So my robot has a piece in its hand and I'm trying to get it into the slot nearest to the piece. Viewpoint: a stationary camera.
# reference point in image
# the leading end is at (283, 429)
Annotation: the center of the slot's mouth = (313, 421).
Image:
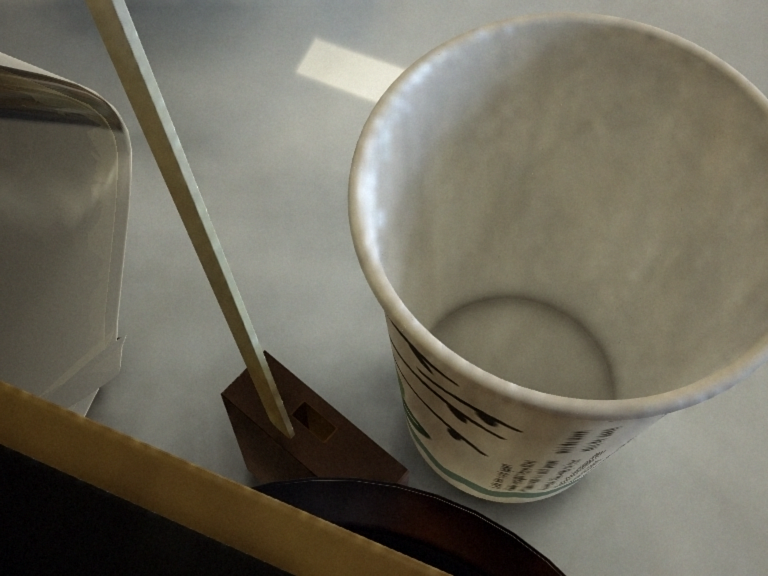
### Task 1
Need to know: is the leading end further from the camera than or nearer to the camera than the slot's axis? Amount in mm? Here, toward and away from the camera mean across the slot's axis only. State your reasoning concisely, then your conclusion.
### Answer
Leading end at (283, 429), slot at (313, 421)
Gap along the axis ≈ 3.1 mm
Pushed straight in, it lands at (284, 433)
Its miss has a component of 6.7 px nearer to the camera
Scale that way ≈ 4.35 px/mm
Offset = 6.7 / 4.35 = 1.5 mm
So: 1.5 mm nearer
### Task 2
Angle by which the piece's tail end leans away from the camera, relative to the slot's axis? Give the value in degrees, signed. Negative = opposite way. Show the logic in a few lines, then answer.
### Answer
If it were straight, the piece would be seen about 19° from end-on
It's seen about 22° from end-on
Its tail end leans 22 - 19 = 3° further from the camera, so its leading end points nearer to the camera
So: 3
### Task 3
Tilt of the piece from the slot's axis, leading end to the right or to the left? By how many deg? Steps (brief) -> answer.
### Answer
Leading end at (283, 429)
50 mm back along its center line: (240, 327)
If it were straight, that would be at (262, 336)
The difference has a component of 20.4 px to the left
At about 5.85 px/mm, that's 20.4 / 5.85 = 3.5 mm
Its tail end leans asin(3.5 / 50) = 4° that way, so its leading end points to the right
So: 4° right
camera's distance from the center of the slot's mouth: 22.8 cm
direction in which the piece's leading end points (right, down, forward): [0.06, 0.47, 0.88]
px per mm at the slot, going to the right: 4.6
